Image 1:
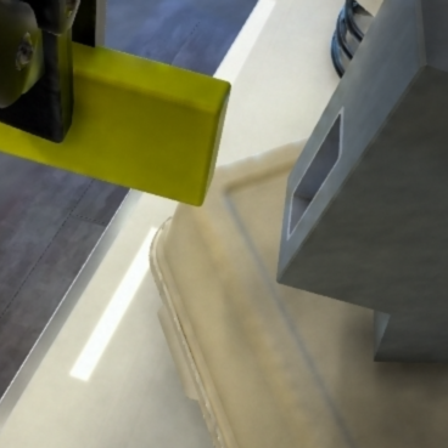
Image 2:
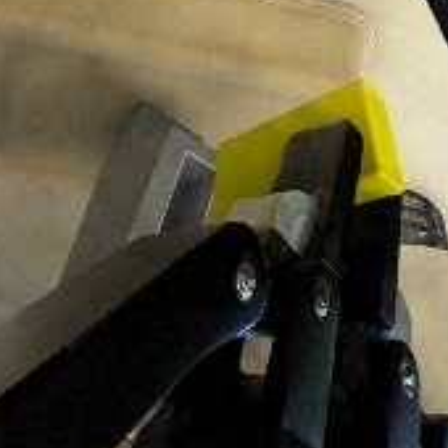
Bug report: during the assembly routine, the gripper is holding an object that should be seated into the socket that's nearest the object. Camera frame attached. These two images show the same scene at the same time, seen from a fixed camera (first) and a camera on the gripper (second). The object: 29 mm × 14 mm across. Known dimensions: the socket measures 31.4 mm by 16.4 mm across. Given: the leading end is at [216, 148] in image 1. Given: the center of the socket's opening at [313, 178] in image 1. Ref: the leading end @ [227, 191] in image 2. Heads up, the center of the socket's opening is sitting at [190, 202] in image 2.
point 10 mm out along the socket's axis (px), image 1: [276, 166]
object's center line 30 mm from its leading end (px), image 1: [99, 115]
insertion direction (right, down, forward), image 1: [0.96, 0.26, 0.13]
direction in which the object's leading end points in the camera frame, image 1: [0.96, 0.27, -0.02]
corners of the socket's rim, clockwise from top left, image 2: [186, 153], [217, 172], [194, 256], [157, 238]
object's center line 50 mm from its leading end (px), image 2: [357, 141]
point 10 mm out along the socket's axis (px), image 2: [206, 197]
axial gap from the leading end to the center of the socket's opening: 26 mm
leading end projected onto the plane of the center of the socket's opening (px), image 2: [181, 206]
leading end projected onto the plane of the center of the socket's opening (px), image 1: [316, 179]
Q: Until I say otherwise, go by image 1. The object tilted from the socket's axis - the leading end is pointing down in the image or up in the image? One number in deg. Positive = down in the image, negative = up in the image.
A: -1
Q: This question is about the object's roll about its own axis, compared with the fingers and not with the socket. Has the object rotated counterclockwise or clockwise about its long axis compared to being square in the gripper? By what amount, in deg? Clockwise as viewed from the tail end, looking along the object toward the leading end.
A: counterclockwise, 17°
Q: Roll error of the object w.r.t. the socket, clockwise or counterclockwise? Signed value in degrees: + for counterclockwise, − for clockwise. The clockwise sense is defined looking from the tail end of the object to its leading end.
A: 8
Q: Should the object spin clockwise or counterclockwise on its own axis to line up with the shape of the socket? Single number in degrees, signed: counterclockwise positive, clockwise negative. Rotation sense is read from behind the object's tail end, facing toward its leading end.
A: -8
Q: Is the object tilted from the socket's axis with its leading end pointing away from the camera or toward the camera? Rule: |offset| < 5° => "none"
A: toward
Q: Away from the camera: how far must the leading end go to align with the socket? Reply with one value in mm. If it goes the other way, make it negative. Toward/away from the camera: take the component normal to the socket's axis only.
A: 4
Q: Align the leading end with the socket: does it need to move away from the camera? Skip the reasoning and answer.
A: yes
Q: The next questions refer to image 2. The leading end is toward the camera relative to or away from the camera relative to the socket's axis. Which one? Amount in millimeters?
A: toward, 4 mm
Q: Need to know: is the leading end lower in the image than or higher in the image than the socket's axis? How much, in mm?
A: 0 mm
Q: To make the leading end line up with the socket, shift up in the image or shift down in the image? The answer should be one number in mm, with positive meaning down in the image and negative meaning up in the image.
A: 0
